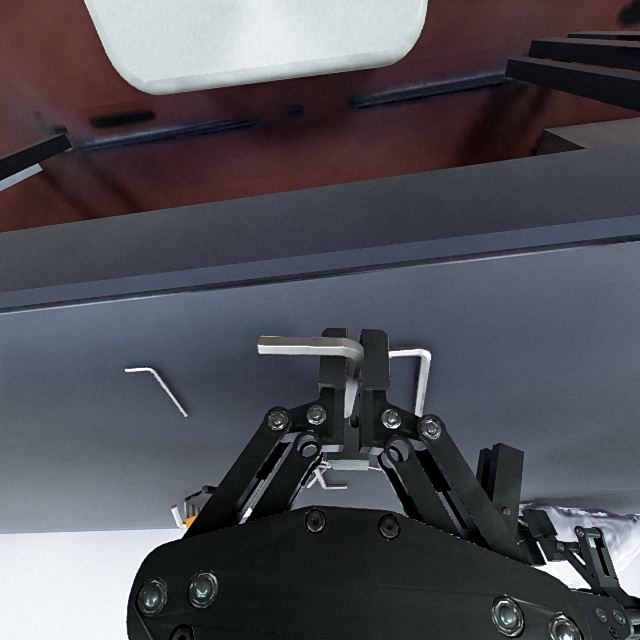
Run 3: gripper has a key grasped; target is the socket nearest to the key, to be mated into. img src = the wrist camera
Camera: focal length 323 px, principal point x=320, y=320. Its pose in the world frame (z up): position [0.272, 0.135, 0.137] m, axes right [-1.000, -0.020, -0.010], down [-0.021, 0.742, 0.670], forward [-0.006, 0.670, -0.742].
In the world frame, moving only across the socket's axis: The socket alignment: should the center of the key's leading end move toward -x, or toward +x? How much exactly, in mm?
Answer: -x, 4 mm

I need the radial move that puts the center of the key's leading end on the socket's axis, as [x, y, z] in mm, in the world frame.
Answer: [-3.8, -1.3, -2.5]
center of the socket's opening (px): x=355, y=421

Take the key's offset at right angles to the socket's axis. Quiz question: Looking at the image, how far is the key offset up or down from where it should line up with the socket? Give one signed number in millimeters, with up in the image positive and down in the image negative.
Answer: -3 mm
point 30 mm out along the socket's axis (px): x=354, y=405

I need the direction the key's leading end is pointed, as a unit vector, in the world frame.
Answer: [-0.04, 0.95, -0.30]
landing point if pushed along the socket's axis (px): x=348, y=427

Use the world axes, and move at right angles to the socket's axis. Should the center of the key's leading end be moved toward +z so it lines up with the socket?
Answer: no

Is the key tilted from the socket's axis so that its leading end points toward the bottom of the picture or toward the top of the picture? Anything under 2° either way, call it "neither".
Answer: neither

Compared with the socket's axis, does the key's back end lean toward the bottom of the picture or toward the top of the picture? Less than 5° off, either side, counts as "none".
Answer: none
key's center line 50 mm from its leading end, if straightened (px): x=338, y=371

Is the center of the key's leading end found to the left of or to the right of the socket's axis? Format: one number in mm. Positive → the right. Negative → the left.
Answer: -4

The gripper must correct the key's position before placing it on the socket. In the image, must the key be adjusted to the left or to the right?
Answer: To the right
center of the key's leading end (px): x=345, y=412

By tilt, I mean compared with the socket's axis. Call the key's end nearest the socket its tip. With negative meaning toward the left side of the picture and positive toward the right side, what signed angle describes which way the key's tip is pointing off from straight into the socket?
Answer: -5°

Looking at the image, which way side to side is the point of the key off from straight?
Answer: Left
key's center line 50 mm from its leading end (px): x=352, y=372

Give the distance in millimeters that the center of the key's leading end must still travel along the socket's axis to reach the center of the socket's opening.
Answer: Can't tell exactly when looking along the axis: probably 27 to 46 mm. A look from the side would settle it.
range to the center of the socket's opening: 18.3 cm
